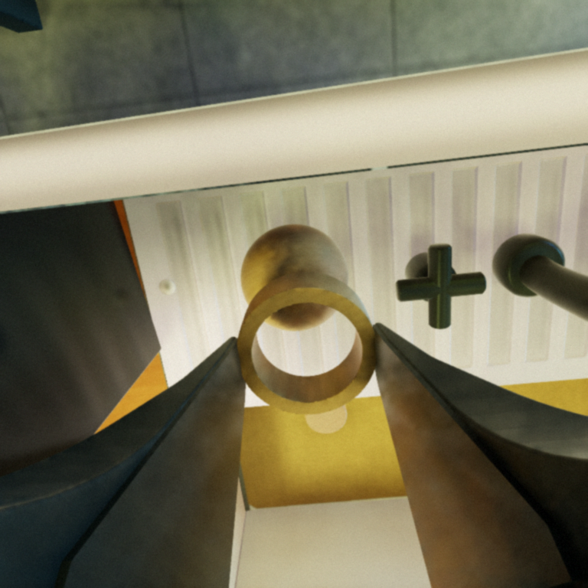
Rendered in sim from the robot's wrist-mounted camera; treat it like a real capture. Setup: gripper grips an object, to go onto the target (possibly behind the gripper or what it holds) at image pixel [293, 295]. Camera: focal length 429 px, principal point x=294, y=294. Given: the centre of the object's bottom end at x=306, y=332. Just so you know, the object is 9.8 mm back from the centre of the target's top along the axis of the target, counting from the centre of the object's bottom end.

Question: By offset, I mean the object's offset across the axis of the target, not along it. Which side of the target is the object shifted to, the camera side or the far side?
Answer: The far side, 9.2 mm.
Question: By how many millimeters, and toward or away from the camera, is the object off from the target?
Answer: 9.2 mm away from the camera.
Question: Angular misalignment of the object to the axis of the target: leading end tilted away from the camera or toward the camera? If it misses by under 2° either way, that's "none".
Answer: none
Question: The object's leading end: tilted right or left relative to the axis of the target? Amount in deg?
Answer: 0°
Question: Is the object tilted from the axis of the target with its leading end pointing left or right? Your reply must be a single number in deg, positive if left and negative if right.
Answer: 0
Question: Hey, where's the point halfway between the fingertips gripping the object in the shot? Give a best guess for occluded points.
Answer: x=302, y=339
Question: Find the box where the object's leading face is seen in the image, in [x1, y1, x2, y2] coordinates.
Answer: [242, 271, 369, 387]
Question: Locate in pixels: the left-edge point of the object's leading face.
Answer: x=242, y=332
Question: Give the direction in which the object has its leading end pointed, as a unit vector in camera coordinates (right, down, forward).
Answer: [0.01, -0.33, 0.94]
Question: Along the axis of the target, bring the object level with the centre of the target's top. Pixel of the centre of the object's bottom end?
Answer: x=305, y=320
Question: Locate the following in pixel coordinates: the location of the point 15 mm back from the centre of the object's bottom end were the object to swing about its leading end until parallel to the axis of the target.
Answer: x=306, y=354
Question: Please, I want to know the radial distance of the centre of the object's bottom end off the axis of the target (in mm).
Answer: 10.0 mm
